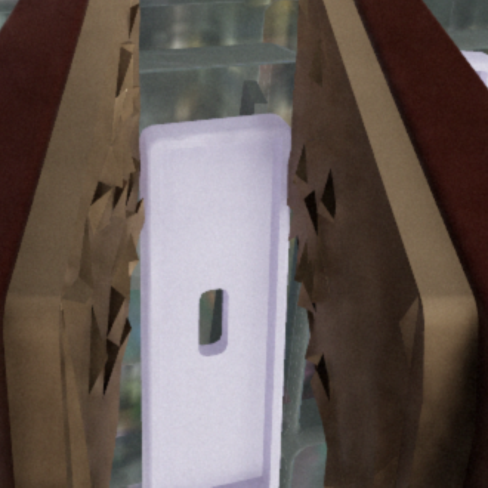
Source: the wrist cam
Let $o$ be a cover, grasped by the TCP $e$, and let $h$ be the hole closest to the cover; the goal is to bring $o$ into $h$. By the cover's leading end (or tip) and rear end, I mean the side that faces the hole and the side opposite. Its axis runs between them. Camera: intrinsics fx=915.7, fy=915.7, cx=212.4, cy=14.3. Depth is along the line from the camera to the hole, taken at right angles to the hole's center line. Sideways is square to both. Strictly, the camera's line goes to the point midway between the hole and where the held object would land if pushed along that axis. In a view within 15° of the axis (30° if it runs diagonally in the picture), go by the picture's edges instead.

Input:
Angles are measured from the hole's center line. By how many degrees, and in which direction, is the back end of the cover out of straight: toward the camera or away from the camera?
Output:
5°, toward the camera
